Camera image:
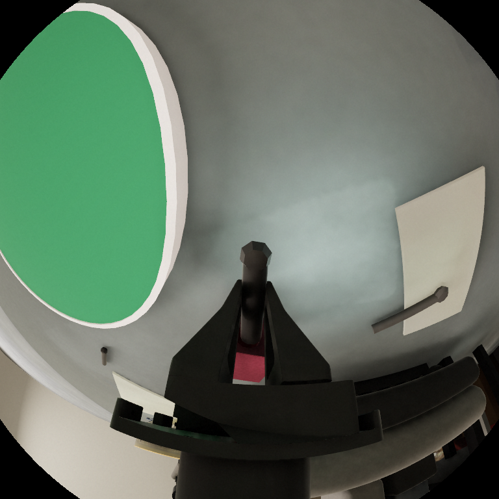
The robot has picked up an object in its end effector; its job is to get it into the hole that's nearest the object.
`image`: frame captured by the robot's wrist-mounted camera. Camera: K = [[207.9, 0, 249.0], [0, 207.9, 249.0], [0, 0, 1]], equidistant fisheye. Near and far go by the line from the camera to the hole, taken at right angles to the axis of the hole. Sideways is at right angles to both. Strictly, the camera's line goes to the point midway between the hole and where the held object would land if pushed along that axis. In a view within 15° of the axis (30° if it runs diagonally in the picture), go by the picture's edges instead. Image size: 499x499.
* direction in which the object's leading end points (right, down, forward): [-0.05, 0.93, 0.37]
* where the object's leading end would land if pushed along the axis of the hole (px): [249, 339]
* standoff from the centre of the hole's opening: 4 mm

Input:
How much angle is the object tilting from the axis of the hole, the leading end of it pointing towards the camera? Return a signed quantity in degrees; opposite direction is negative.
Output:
4

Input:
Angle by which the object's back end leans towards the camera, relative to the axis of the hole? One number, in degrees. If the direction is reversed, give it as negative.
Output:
-4
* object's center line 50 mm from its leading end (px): [255, 282]
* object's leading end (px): [250, 337]
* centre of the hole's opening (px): [247, 337]

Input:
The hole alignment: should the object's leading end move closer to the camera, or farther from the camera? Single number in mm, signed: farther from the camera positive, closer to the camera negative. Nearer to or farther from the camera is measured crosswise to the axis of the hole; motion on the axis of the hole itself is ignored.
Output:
1
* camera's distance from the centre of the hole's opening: 16.7 cm

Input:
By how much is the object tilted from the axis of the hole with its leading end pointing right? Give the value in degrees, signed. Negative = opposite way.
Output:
16

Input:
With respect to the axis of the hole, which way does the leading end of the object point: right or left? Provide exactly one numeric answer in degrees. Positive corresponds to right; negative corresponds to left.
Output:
16
